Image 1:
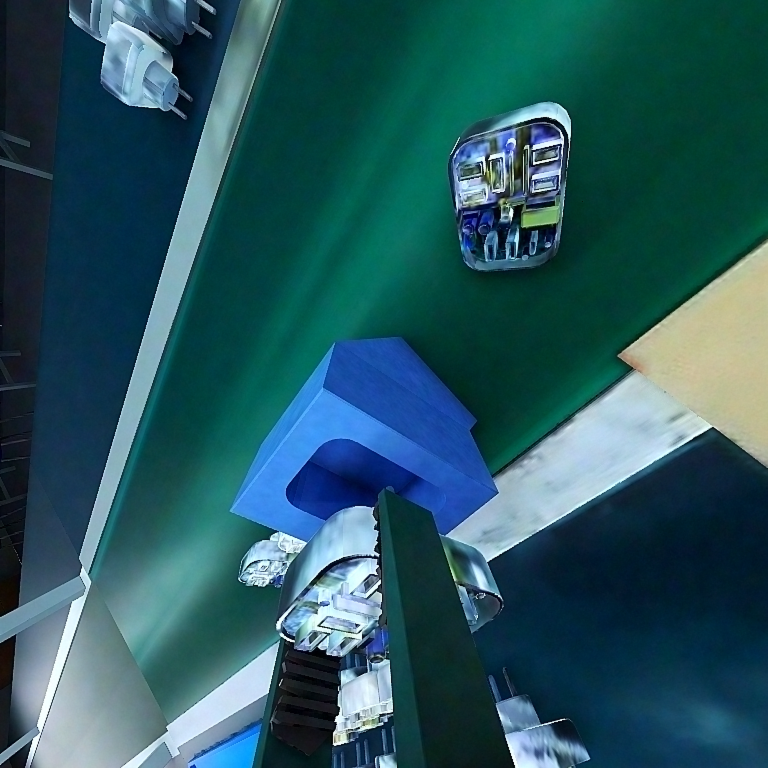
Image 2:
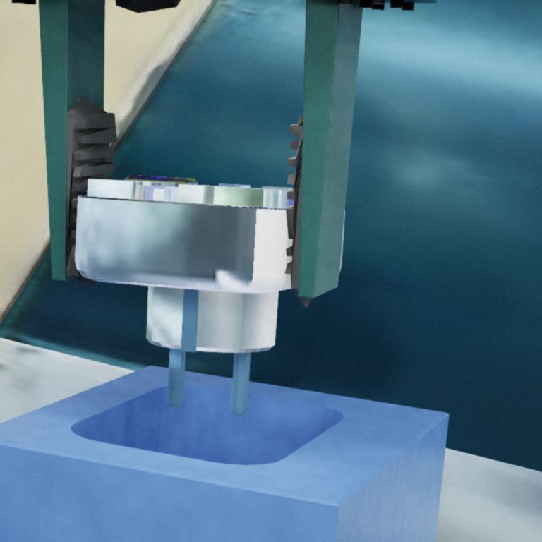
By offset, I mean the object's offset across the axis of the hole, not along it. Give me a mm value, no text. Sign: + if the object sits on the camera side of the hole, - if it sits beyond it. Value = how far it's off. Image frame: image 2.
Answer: -6.2
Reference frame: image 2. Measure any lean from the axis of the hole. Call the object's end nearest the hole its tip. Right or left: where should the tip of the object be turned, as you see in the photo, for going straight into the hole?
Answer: left
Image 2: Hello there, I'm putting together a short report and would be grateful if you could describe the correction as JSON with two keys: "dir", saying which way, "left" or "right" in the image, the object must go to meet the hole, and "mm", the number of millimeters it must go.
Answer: {"dir": "right", "mm": 2.3}
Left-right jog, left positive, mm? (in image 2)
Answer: -2.3 mm
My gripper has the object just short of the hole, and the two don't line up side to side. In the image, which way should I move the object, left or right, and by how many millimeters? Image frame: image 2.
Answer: Right, 2.3 mm
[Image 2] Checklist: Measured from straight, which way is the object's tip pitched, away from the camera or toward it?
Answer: The tip is pitched 4.3° toward the camera.
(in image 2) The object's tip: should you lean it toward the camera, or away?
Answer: away
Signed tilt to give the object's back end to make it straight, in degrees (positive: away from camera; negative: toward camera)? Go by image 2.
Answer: -4.3°
